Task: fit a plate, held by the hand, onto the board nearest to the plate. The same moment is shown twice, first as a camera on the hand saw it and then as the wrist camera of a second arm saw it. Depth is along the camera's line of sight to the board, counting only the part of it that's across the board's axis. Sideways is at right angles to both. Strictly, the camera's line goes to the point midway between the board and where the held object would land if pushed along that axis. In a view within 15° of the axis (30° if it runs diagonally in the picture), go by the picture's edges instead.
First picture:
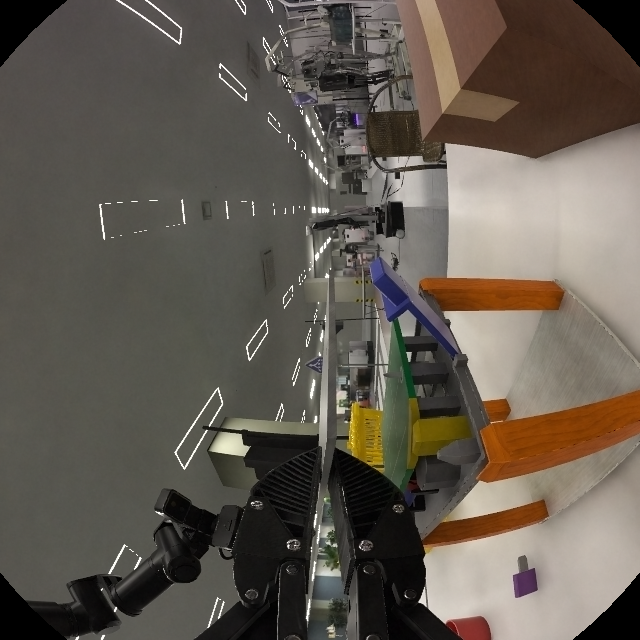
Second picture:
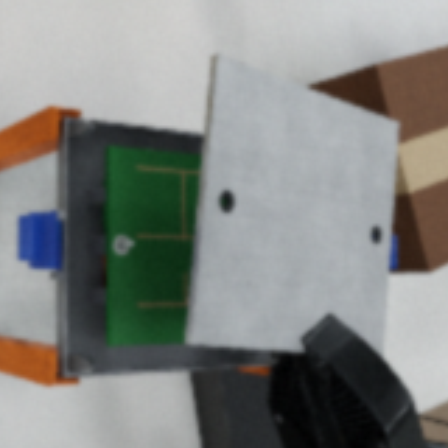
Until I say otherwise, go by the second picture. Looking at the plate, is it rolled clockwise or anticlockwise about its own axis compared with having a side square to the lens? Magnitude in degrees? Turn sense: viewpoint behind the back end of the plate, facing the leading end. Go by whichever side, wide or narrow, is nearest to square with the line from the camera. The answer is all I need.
Clockwise, 9°
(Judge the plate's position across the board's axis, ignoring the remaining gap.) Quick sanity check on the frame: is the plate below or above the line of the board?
Above
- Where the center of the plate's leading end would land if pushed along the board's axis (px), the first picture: (392, 403)
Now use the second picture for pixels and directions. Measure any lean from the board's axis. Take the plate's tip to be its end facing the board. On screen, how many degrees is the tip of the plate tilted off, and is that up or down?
4°, up
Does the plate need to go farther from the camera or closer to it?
Closer to the camera, by 17.6 mm.
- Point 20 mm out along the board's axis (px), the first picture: (363, 431)
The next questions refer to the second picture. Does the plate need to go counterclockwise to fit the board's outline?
Yes
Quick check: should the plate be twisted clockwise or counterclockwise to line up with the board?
counterclockwise
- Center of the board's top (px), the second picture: (211, 247)
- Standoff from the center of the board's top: 45.6 mm
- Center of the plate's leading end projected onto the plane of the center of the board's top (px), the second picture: (235, 226)
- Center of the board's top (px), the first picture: (391, 431)
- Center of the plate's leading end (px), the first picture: (327, 404)
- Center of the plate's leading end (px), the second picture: (301, 219)
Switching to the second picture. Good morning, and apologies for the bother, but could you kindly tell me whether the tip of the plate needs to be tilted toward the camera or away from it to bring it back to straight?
Away
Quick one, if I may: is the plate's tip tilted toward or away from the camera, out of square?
Toward
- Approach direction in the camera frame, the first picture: [0.99, -0.02, -0.12]
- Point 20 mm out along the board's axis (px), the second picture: (238, 246)
